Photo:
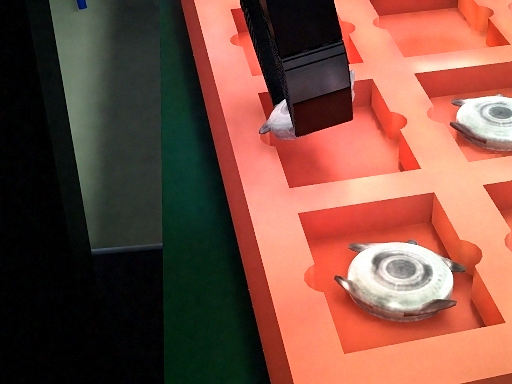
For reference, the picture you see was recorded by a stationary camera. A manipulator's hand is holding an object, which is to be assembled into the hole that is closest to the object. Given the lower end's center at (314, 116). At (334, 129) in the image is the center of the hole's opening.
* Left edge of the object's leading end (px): (275, 134)
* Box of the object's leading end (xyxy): [274, 90, 355, 142]
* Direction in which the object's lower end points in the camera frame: [0.47, 0.79, 0.39]
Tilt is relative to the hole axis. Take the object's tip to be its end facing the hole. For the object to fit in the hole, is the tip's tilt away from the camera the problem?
No
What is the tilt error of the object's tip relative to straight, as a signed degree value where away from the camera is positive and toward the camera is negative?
-7°
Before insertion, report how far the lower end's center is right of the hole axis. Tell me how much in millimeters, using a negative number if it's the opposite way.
-9.1
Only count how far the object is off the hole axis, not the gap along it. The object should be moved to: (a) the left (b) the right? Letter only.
b
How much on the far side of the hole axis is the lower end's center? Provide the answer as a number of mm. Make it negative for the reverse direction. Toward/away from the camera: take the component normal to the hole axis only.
-7.6
